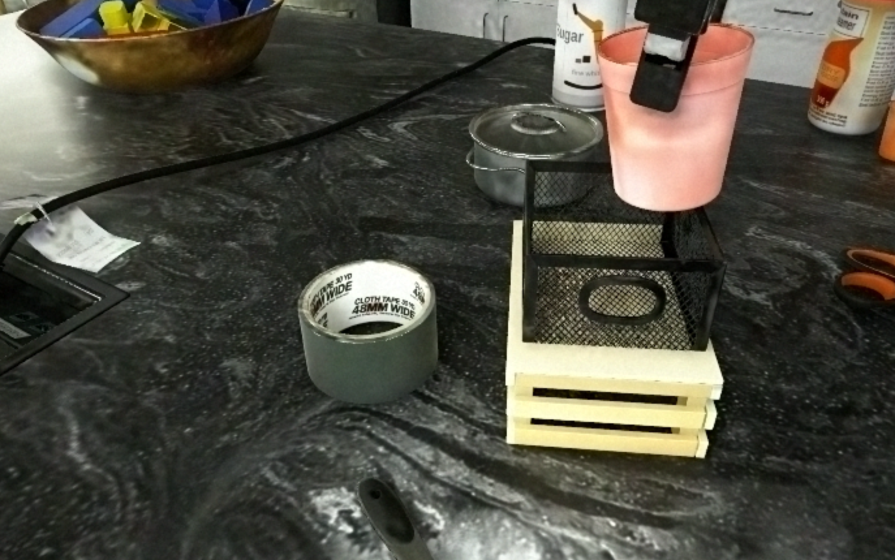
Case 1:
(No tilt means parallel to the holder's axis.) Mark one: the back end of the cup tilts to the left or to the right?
left
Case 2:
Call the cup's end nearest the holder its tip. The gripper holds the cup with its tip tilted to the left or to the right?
The tip is tilted to the right.
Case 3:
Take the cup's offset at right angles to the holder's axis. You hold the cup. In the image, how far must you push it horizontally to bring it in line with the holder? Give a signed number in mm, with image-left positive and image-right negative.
+27.0 mm
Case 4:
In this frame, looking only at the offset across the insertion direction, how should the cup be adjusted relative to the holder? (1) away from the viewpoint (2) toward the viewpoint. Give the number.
2
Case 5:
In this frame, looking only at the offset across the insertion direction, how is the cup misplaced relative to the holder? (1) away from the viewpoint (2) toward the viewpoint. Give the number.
1
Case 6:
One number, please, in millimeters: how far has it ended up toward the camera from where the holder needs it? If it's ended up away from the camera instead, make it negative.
-14.3 mm
